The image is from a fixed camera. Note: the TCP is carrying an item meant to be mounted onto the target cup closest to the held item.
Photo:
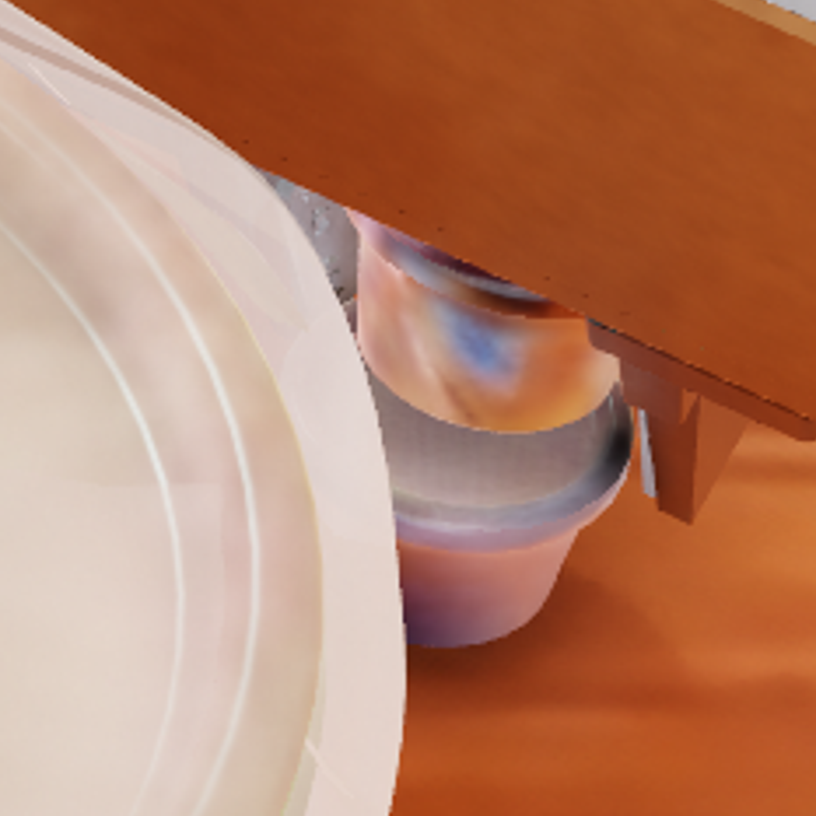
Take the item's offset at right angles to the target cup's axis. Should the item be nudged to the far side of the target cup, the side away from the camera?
No
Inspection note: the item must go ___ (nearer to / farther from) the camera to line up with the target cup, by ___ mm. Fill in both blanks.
Nearer to, 4.2 mm
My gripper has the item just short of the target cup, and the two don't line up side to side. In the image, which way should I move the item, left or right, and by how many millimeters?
Left, 1.8 mm
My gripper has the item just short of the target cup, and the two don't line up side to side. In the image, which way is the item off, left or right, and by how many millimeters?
Right, 1.8 mm
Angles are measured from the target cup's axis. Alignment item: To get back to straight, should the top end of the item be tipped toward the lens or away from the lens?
The top end should be tipped 4° toward the lens.
